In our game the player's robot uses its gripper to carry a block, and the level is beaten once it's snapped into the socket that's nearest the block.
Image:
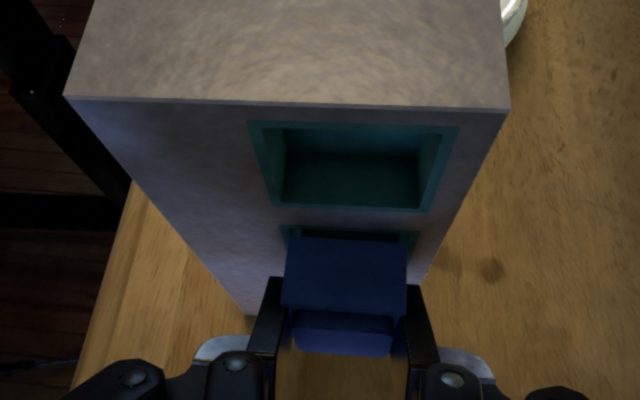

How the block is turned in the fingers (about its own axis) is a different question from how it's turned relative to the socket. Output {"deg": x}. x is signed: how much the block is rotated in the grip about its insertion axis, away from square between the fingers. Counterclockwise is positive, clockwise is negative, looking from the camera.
{"deg": 2}
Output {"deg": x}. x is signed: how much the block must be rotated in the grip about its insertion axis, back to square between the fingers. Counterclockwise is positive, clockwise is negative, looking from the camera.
{"deg": -2}
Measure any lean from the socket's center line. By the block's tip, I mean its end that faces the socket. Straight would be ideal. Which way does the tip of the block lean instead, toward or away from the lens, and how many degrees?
Away from the lens, 5°
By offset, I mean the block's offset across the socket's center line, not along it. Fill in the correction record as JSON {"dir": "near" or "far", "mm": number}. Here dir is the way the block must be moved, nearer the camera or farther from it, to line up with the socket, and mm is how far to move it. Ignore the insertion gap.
{"dir": "far", "mm": 2}
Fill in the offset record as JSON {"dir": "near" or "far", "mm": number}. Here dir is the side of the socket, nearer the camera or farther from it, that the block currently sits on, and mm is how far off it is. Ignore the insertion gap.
{"dir": "near", "mm": 2}
